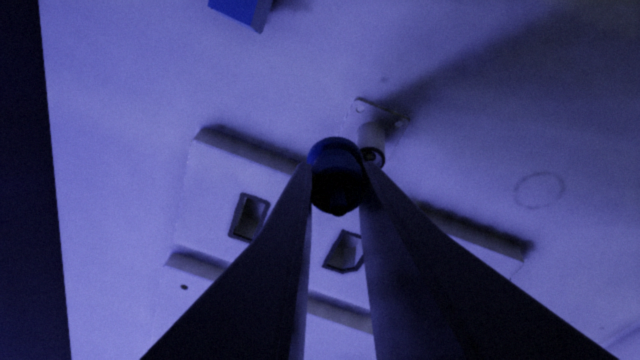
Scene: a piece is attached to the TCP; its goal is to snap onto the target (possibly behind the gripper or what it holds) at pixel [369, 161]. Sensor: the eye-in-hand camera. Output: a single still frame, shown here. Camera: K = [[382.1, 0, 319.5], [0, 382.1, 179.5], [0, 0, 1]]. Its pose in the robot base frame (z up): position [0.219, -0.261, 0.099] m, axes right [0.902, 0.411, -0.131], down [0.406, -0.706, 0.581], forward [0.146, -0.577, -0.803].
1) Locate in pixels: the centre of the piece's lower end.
(334, 160)
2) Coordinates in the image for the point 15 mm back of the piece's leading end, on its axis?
(338, 193)
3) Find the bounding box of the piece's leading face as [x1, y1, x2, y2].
[306, 135, 362, 183]
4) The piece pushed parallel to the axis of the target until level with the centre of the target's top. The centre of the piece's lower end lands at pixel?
(335, 153)
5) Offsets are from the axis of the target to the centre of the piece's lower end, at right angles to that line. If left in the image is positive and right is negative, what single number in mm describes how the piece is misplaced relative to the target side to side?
+9 mm
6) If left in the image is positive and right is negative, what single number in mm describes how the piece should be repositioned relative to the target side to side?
-9 mm
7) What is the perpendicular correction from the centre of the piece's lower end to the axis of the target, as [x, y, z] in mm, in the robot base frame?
[9.0, 2.3, 0.0]
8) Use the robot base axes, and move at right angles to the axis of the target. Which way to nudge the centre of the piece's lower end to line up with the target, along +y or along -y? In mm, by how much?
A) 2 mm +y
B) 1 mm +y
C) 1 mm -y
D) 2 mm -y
A
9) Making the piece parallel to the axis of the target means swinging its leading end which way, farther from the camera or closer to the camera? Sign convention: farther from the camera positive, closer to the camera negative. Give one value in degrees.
-3
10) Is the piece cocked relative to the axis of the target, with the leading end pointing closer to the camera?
no
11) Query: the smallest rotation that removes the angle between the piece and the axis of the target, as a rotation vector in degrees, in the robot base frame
[6, -7, 0]
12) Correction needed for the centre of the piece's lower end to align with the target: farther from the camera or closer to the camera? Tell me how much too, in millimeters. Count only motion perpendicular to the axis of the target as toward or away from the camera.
1 mm farther
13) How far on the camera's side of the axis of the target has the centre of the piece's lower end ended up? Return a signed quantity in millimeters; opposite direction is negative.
1
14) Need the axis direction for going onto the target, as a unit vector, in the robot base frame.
[0.00, 0.00, -1.00]
